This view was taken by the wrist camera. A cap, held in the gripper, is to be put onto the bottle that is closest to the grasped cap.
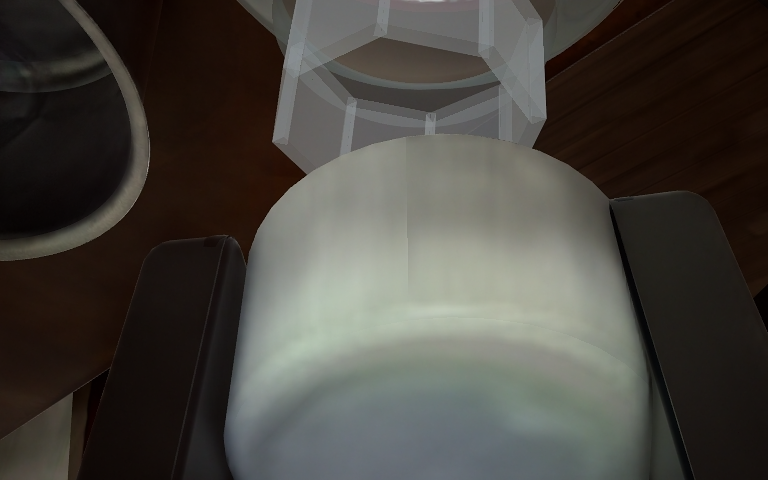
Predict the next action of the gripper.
Swing the cap's tail end 3° left and 11° farther from the camera, pivoting on its leading end. Move the cap 3.8 mm left. Then slide it straight on.
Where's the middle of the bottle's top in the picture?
(403, 131)
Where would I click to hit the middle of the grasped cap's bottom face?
(439, 288)
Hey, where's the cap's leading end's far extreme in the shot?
(430, 406)
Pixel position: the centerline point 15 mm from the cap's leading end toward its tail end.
(447, 449)
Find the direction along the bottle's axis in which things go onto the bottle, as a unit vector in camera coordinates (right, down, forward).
[0.07, -0.80, 0.59]
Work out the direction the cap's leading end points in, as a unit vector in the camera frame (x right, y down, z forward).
[0.01, -0.67, 0.74]
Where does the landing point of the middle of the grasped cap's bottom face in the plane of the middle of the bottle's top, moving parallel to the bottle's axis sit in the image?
(446, 132)
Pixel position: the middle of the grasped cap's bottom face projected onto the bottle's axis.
(391, 286)
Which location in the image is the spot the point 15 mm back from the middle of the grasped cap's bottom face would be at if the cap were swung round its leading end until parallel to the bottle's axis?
(431, 471)
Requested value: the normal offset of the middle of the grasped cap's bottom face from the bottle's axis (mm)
3.8 mm
